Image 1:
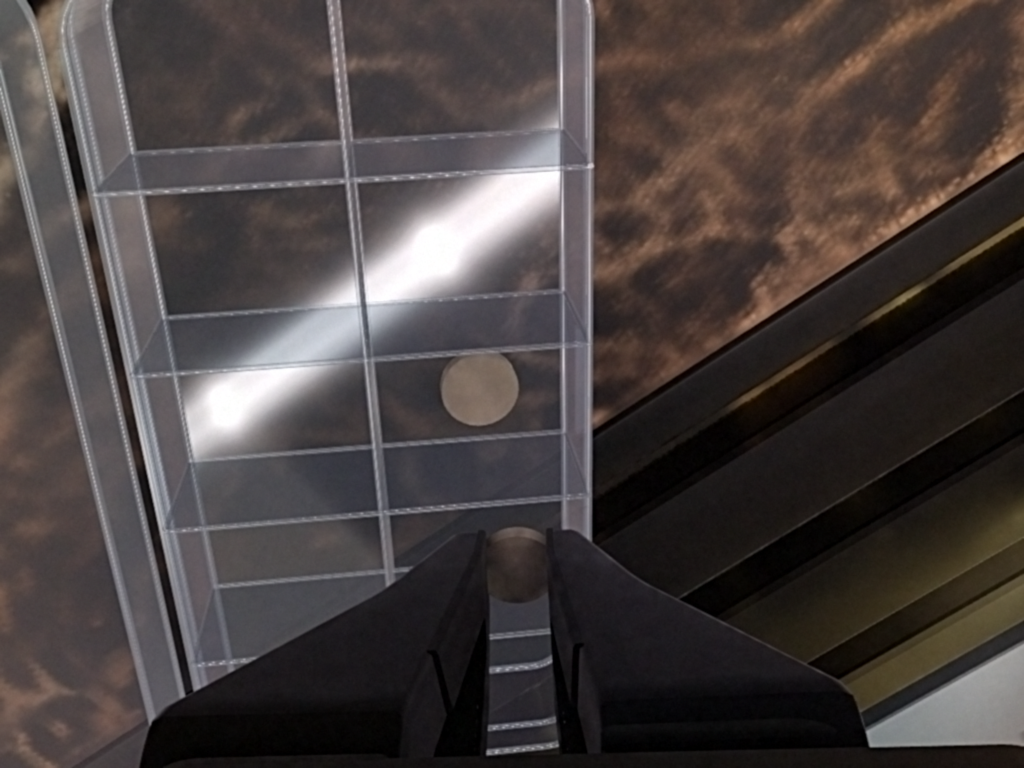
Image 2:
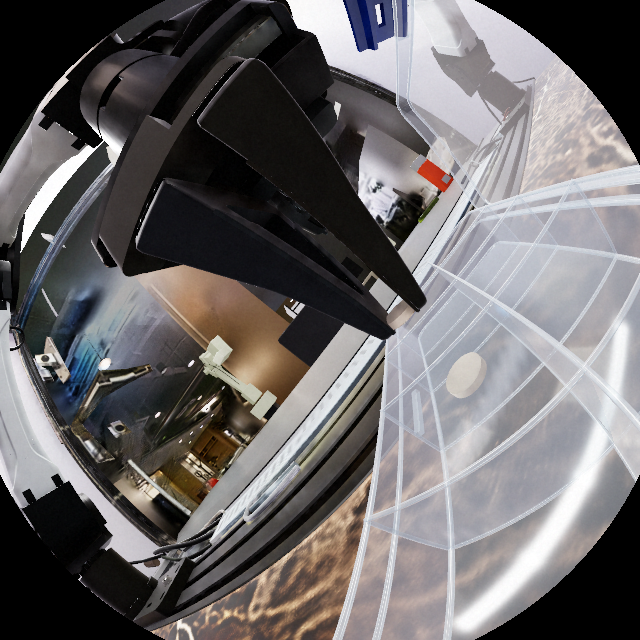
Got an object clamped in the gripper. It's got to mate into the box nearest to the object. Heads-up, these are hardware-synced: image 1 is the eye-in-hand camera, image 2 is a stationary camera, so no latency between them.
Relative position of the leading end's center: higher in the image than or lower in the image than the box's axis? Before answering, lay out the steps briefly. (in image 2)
Leading end at (405, 318), box at (416, 308)
Gap along the axis ≈ 1.2 mm
Pushed straight in, it lands at (408, 321)
Its miss has a component of 14.8 px toward the bottom of the picture
Scale that way ≈ 3.11 px/mm
Offset = 14.8 / 3.11 = 4.8 mm
Final answer: Lower
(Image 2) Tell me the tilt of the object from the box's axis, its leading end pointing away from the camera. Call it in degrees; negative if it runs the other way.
2
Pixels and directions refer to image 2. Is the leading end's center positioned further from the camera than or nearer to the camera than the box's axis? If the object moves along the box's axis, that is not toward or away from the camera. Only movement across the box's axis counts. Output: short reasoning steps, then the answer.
Image 2: leading end at (405, 318), box at (416, 308)
Image 1: leading end at (517, 555), box at (489, 572)
Let g be the gap along the axis, d the offset away from image 2's camera, and s the offset downward in image 2
s ≈ 4.8 mm
In image 2 it looks 0.4 mm out along the axis: 0.97 g + 0.25 d - 0.01 s = 0.4
In image 1 it looks -1.8 mm out along the axis: 0.6 g + 0.8 d - 0.06 s = -1.8
Solving: g = 1.2 mm, d = -2.8 mm
Final answer: Nearer
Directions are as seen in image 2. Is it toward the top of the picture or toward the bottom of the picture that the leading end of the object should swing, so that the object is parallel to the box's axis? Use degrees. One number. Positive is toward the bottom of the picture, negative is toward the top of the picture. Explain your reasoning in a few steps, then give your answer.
Leading end at (405, 318)
10 mm back along its center line: (383, 296)
If it were straight, that would be at (381, 298)
The difference has a component of 3.2 px toward the top of the picture
At about 3.23 px/mm, that's 3.2 / 3.23 = 1.0 mm
Its rear end leans asin(1.0 / 10) = 6° that way, so its leading end points toward the bottom of the picture
Final answer: -6
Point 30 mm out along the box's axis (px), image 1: (511, 715)
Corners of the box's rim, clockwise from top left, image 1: (383, 515), (586, 497), (586, 625), (396, 644)
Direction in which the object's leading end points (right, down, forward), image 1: [-0.01, -0.44, 0.90]
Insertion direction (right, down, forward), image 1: [-0.11, -0.45, 0.89]
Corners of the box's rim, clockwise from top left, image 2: (438, 268), (455, 278), (386, 356), (387, 329)
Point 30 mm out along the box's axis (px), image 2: (343, 250)
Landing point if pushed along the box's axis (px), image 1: (516, 551)
